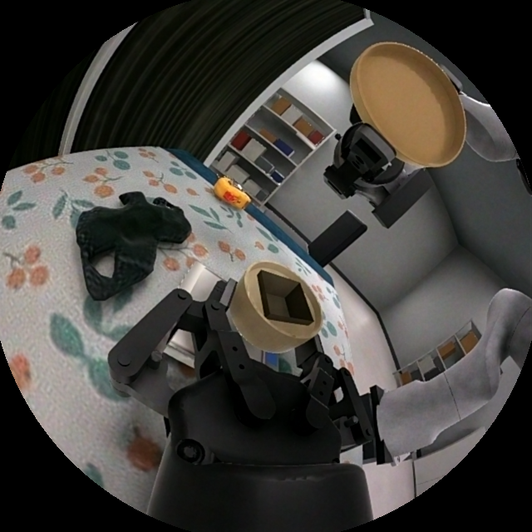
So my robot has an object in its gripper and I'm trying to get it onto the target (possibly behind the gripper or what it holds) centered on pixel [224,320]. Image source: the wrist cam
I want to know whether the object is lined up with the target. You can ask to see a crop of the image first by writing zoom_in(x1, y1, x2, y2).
zoom_in(90, 200, 380, 490)
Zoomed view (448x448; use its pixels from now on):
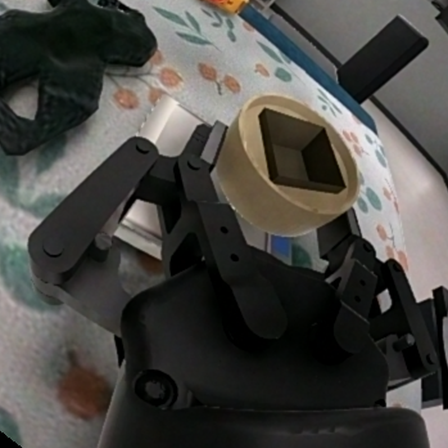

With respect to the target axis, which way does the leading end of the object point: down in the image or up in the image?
down

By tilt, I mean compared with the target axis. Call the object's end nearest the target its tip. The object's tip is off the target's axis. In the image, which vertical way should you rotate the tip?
Up

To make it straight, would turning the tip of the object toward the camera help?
Yes

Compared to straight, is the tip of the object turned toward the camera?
No

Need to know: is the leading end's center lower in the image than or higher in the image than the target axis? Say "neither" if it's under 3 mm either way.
lower

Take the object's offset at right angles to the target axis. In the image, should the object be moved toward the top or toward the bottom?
Top

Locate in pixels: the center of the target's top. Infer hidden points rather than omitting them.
(208, 185)

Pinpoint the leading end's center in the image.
(272, 179)

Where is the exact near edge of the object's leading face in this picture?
(236, 213)

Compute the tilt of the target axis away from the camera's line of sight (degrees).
43°

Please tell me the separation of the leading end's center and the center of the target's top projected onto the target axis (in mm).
39.3 mm

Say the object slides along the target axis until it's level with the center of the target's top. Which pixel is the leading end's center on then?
(229, 209)
